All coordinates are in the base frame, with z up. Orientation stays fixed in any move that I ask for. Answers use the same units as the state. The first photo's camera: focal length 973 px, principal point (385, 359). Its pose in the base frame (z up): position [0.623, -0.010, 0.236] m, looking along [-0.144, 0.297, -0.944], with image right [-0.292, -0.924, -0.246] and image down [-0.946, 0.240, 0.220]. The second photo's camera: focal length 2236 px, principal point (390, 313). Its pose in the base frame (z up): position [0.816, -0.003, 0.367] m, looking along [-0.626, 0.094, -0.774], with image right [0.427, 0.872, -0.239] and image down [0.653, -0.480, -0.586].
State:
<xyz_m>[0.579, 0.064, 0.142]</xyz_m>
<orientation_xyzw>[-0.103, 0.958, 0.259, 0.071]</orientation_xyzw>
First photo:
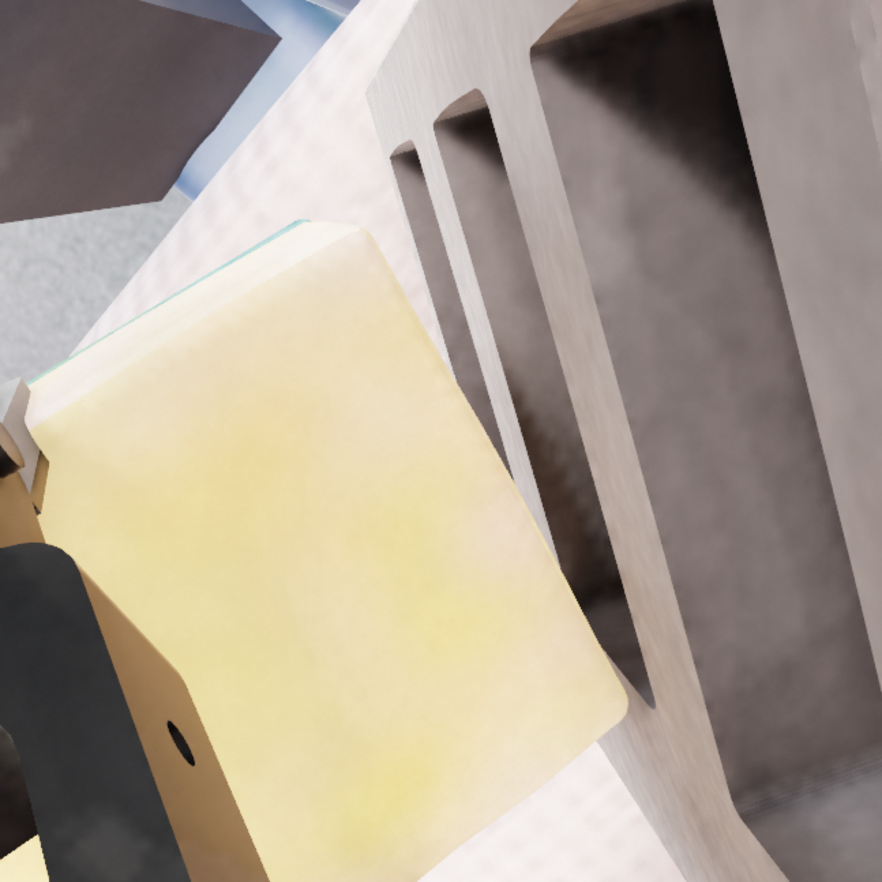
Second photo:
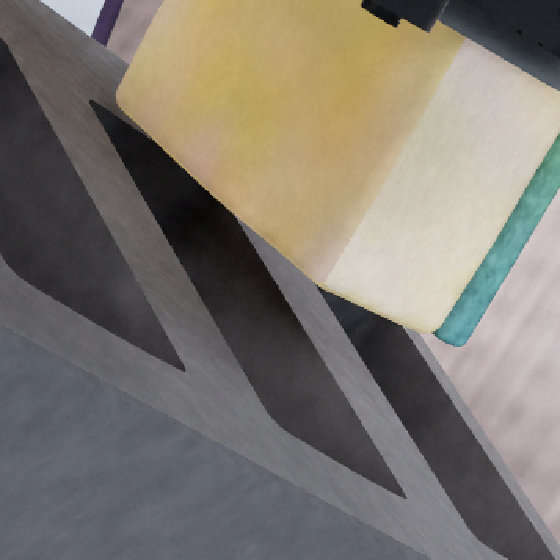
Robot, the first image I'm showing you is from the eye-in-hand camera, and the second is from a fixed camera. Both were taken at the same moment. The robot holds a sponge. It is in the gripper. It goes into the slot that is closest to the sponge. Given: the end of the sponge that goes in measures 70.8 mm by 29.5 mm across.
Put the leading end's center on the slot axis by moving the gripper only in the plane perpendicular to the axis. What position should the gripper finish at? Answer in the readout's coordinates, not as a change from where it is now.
[0.584, 0.065, 0.141]
